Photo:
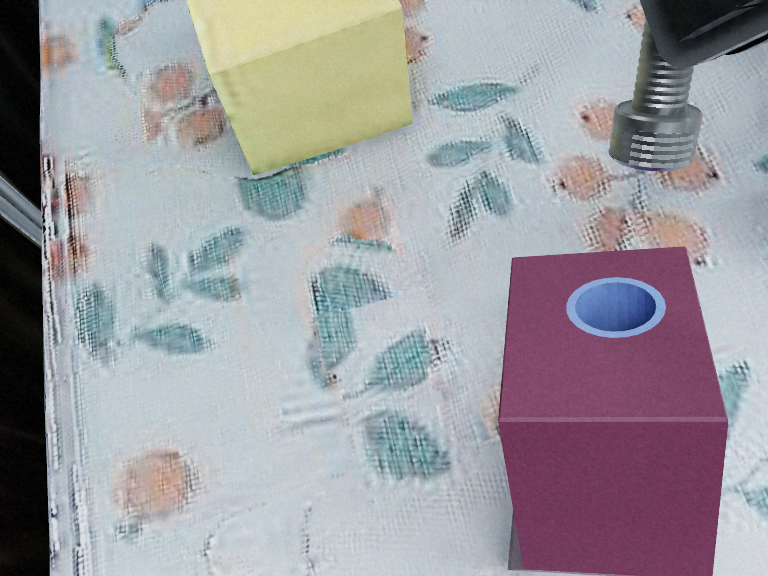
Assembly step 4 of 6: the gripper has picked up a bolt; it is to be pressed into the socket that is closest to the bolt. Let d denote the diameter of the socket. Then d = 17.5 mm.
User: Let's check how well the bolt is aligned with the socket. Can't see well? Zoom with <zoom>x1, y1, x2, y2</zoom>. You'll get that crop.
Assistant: <zoom>318, 10, 768, 460</zoom>
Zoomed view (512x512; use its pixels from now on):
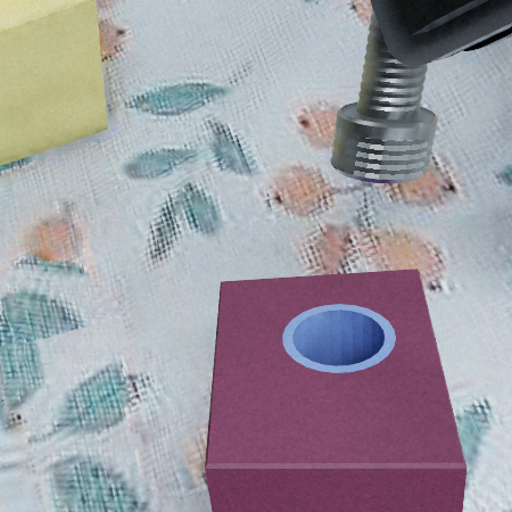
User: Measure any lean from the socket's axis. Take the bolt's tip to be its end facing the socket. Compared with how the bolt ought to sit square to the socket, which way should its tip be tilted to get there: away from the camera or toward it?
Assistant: Away from the camera
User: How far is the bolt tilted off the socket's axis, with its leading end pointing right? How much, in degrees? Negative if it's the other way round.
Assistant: -9
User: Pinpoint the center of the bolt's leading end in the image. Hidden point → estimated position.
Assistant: (377, 170)
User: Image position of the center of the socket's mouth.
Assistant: (337, 336)
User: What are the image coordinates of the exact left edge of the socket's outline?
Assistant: (292, 336)
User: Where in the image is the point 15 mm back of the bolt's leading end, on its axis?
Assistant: (392, 81)
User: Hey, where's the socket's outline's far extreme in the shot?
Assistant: (338, 309)
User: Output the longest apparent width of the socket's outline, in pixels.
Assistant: 93 px
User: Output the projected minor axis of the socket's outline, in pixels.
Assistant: 56 px
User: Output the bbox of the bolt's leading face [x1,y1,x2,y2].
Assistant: [329, 155, 427, 185]
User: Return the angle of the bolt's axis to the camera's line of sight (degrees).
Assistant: 72°
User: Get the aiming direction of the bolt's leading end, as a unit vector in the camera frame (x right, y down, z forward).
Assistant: [0.02, 0.88, 0.48]
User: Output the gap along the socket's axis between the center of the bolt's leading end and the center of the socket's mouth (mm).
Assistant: 36.1 mm
